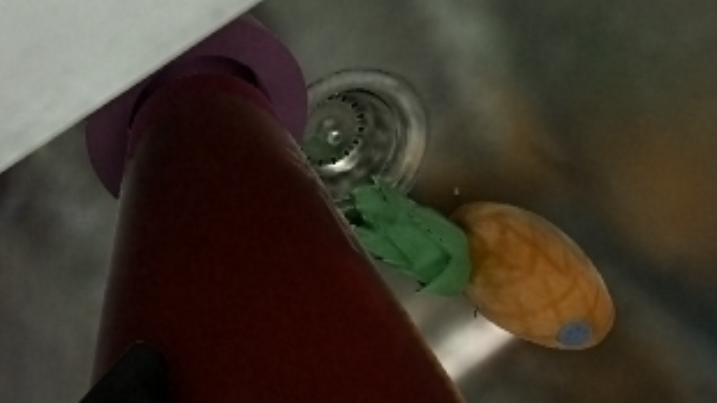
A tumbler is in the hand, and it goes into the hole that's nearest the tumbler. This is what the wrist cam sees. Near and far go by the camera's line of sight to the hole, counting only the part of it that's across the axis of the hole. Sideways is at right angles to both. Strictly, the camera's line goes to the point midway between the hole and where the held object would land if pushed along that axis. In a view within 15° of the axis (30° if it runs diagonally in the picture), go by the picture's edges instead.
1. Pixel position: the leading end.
(204, 138)
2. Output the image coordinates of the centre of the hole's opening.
(203, 124)
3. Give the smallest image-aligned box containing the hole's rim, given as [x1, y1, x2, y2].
[128, 55, 272, 189]
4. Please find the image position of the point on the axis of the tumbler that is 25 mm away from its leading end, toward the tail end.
(212, 174)
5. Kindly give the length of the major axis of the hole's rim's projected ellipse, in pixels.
149
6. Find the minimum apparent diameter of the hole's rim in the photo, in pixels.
128
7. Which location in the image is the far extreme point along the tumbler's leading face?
(228, 194)
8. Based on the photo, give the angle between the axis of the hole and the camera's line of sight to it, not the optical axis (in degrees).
32
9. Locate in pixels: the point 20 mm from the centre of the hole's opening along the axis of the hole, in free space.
(212, 146)
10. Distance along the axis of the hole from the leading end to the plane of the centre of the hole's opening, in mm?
17.0 mm
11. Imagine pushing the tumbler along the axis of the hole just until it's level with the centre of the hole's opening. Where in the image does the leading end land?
(196, 120)
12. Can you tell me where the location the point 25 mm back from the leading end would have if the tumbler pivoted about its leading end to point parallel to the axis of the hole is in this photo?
(218, 171)
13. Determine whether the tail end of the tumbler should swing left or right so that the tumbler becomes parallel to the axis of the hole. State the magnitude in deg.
6° right
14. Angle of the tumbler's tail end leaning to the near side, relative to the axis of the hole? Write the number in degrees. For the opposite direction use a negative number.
-1
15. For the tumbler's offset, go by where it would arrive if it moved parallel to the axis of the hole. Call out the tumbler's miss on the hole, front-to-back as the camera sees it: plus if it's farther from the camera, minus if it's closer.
-3.7 mm
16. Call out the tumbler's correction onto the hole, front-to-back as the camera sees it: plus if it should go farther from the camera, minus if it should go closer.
+3.7 mm
